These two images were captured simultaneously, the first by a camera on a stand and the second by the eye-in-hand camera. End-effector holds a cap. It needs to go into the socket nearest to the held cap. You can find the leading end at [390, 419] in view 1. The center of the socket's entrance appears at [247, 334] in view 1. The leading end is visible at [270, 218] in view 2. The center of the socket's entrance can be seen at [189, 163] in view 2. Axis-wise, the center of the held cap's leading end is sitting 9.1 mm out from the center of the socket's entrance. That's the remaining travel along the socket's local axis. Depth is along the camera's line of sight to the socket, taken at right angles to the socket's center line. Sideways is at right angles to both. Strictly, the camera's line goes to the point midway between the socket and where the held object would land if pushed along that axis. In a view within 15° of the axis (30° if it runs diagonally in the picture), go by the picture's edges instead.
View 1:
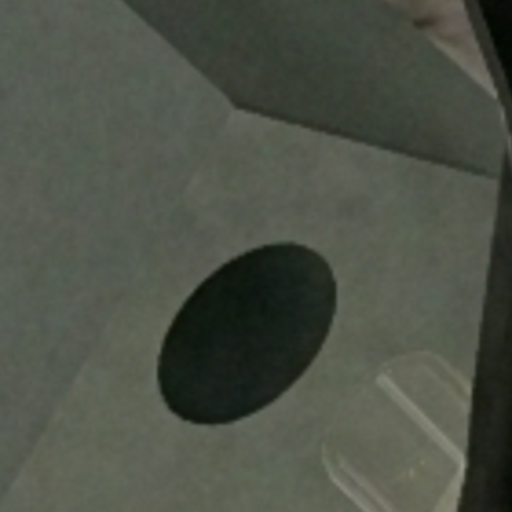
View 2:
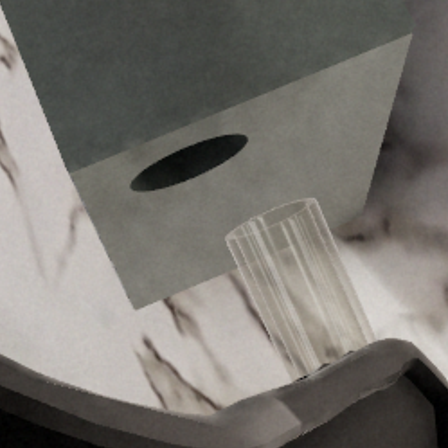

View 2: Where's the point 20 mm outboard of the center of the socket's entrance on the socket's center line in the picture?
[262, 335]

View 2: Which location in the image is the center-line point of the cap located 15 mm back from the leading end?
[329, 350]

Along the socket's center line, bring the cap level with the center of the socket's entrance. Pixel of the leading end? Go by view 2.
[236, 142]

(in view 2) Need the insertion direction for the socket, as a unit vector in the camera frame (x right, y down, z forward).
[-0.38, -0.88, 0.29]

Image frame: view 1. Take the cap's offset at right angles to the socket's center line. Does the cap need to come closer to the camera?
Yes.

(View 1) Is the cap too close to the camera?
No.

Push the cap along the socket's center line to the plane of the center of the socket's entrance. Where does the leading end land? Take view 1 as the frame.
[309, 342]

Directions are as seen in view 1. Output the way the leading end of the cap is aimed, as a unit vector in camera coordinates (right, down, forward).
[-0.52, -0.55, 0.65]

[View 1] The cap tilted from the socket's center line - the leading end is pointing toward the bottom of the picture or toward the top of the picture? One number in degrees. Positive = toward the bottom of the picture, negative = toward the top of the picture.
-1

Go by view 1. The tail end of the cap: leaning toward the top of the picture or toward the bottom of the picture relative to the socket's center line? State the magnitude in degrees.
Down, 1°

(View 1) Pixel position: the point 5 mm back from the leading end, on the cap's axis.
[435, 464]

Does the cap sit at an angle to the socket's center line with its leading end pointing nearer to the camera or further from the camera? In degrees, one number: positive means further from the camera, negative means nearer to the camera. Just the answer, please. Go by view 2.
-1

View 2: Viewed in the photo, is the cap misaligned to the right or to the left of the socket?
Right

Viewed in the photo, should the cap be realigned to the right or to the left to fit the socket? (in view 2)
Left
